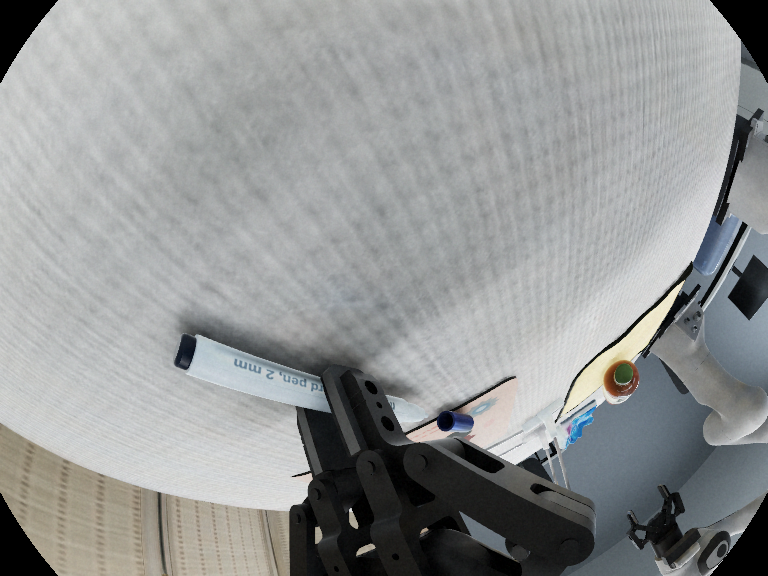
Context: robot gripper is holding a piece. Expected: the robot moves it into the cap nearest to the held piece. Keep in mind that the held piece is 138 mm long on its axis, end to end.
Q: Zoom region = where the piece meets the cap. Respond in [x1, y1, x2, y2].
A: [390, 370, 490, 470]
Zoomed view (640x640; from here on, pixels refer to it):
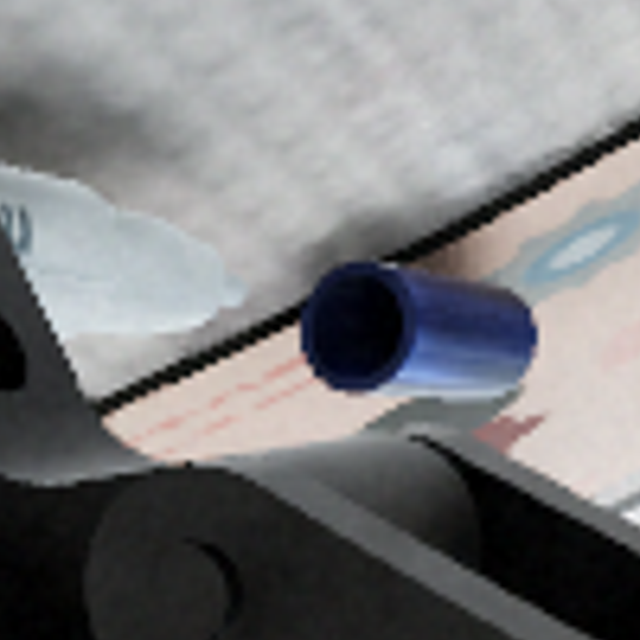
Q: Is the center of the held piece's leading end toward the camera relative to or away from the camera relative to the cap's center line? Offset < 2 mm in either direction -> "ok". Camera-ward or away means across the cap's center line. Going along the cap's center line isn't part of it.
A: toward
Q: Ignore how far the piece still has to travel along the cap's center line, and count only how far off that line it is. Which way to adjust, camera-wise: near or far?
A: Far.
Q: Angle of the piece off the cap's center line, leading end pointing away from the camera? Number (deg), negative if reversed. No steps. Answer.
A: 1
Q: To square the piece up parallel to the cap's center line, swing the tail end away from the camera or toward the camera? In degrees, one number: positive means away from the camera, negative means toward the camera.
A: 1
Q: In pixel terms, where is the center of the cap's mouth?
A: (356, 327)
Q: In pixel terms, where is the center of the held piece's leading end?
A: (233, 290)
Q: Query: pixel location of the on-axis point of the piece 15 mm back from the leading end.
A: (138, 275)
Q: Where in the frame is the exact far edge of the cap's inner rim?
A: (311, 321)
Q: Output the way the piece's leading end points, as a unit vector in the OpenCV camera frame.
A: [0.66, 0.41, 0.63]
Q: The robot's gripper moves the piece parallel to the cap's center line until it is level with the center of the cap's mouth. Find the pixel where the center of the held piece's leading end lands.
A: (404, 314)
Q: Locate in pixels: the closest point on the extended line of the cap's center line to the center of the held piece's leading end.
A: (181, 304)
